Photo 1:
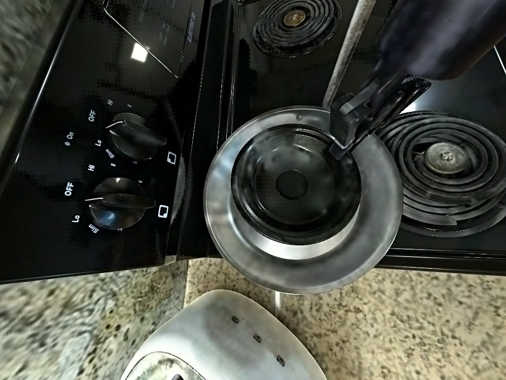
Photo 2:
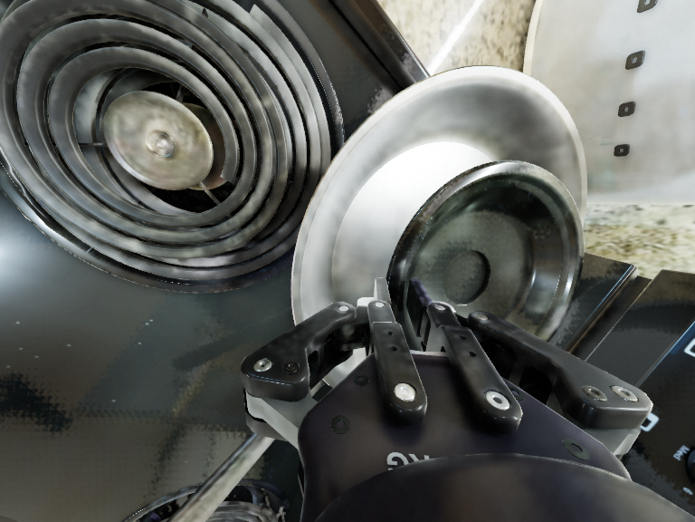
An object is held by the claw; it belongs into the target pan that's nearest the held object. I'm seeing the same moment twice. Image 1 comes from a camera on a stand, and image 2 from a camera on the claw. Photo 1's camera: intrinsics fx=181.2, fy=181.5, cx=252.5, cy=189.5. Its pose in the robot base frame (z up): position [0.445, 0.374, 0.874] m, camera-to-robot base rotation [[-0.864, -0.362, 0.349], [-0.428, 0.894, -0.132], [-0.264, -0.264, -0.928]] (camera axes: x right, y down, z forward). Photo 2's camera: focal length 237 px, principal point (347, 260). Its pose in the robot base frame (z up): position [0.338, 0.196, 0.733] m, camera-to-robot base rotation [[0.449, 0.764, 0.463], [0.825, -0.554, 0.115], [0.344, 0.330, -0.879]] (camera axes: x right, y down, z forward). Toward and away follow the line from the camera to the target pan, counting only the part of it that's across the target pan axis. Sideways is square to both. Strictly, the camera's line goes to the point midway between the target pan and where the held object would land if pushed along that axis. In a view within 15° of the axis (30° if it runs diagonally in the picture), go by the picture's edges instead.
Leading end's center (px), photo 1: (291, 185)
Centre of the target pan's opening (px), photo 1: (290, 187)
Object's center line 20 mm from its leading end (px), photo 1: (292, 181)
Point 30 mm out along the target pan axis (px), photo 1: (289, 181)
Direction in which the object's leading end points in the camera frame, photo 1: [0.14, 0.25, 0.96]
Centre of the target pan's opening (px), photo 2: (462, 273)
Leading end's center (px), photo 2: (463, 276)
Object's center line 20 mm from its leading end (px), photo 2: (480, 284)
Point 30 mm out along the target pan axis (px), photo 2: (490, 287)
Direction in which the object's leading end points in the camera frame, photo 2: [-0.25, -0.25, 0.93]
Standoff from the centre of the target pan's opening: 4 mm
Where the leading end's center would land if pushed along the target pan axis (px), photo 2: (460, 275)
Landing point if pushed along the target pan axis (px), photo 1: (291, 185)
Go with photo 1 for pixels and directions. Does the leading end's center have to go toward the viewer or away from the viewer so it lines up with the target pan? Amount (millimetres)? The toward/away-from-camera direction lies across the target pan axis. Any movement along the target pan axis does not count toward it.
Toward, 2 mm
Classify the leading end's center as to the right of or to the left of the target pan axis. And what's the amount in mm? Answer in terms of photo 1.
Right, 2 mm
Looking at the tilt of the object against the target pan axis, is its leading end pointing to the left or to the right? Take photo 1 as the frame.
Left
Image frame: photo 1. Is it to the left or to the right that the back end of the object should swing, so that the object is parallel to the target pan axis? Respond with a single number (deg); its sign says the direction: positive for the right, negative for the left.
-7
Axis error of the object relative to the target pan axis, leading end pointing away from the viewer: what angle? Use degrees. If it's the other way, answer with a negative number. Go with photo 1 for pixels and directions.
+2
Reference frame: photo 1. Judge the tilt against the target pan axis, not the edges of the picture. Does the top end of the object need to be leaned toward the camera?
No
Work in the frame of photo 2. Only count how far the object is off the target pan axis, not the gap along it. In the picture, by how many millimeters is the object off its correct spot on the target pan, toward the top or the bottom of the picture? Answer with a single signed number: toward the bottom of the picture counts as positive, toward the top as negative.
+2 mm
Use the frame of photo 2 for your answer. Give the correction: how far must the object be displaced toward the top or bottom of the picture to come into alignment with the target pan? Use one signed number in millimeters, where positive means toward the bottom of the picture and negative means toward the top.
-2 mm
